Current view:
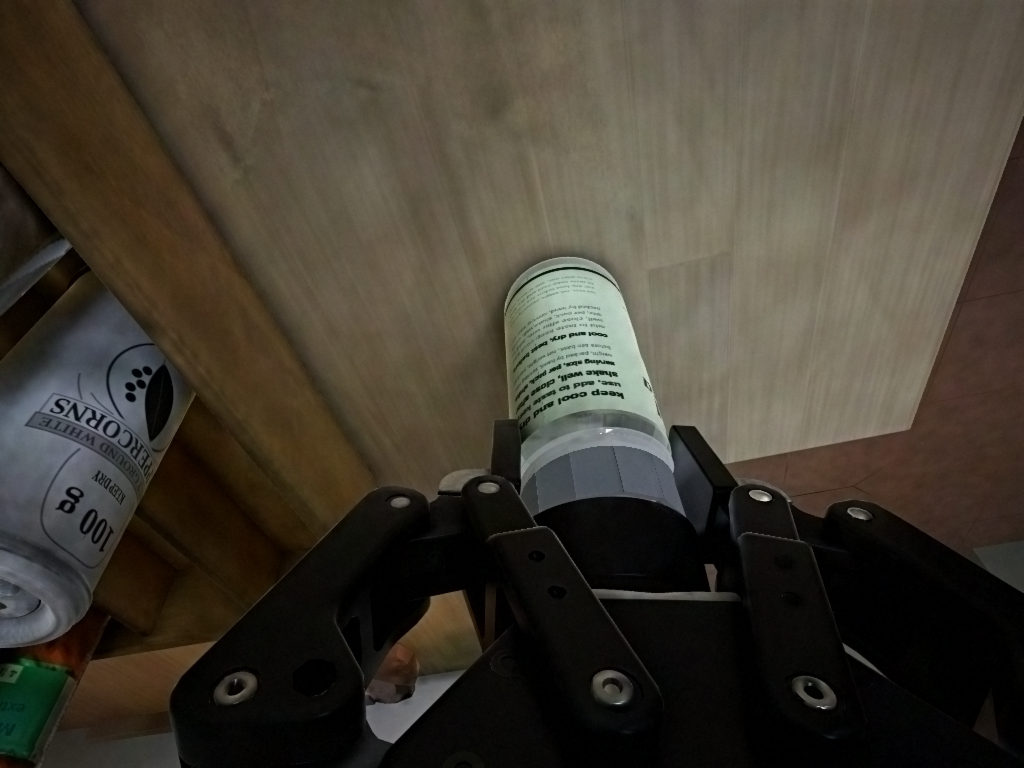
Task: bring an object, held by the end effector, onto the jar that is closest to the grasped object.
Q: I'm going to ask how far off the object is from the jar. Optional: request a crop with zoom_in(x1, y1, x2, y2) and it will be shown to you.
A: zoom_in(410, 360, 750, 700)
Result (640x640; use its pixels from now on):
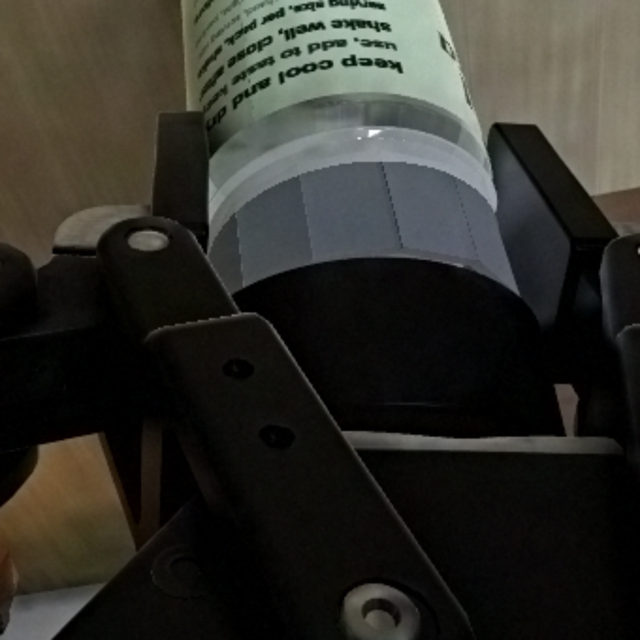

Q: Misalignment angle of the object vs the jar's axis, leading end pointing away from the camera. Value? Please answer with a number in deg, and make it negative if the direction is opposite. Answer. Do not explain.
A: -1

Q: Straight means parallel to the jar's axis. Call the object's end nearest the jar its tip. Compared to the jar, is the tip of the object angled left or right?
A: Right.

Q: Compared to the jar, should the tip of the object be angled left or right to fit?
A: Left.

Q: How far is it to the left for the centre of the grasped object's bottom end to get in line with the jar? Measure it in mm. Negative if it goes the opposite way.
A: -1.7

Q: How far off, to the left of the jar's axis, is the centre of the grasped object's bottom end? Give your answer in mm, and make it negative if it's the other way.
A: 1.7

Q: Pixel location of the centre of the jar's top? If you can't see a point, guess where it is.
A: x=369, y=340

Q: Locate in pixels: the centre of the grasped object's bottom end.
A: x=360, y=358

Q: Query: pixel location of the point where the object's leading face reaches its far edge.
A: x=376, y=438

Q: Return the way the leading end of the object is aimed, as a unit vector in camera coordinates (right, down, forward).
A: [0.01, -0.70, 0.72]

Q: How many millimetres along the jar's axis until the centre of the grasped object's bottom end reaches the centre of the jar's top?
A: 2.6 mm

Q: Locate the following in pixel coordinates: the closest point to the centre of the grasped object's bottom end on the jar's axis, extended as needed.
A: x=372, y=357

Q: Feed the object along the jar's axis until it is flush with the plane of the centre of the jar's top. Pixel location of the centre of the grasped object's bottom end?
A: x=357, y=341

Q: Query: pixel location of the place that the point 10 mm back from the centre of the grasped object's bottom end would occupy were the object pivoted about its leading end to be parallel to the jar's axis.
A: x=373, y=426
